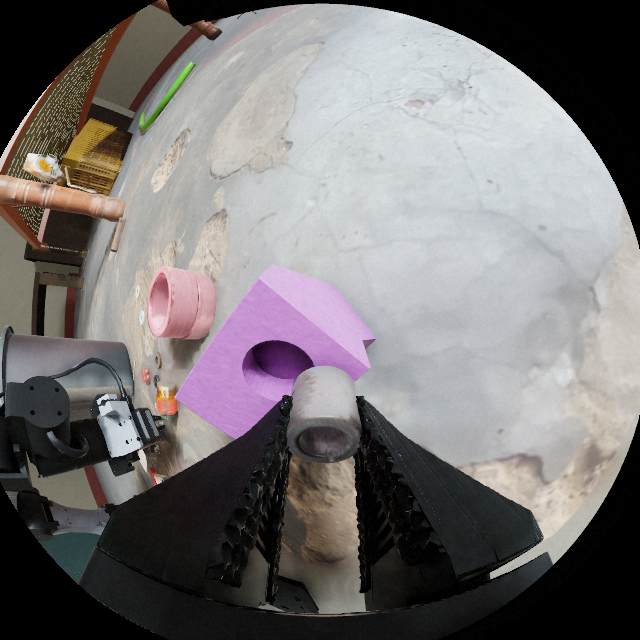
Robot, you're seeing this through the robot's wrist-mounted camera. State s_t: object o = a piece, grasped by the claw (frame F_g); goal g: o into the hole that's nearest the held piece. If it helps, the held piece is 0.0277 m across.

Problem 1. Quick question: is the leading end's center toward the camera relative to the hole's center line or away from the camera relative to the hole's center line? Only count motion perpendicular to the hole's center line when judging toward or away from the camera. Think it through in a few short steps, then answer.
Leading end at (324, 390), hole at (278, 373)
Gap along the axis ≈ 1.1 mm
Pushed straight in, it lands at (324, 389)
Its miss has a component of 10.1 px away from the camera
Scale that way ≈ 1.83 px/mm
Offset = 10.1 / 1.83 = 5.5 mm
=> Away
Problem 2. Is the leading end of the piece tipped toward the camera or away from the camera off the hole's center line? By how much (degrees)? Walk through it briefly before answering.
Leading end at (324, 390)
20 mm back along its center line: (324, 424)
If it were straight, that would be at (324, 423)
The difference has a component of 0.5 px away from the camera
At about 1.82 px/mm, that's 0.5 / 1.82 = 0.3 mm
Its rear end leans asin(0.3 / 20) = 1° that way, so its leading end points toward the camera
=> Toward, 1°
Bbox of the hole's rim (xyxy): [242, 340, 315, 401]
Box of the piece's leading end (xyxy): [292, 364, 355, 412]
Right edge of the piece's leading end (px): (355, 393)
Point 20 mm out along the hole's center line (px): (270, 404)
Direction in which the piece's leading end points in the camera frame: [0.01, -0.40, 0.92]
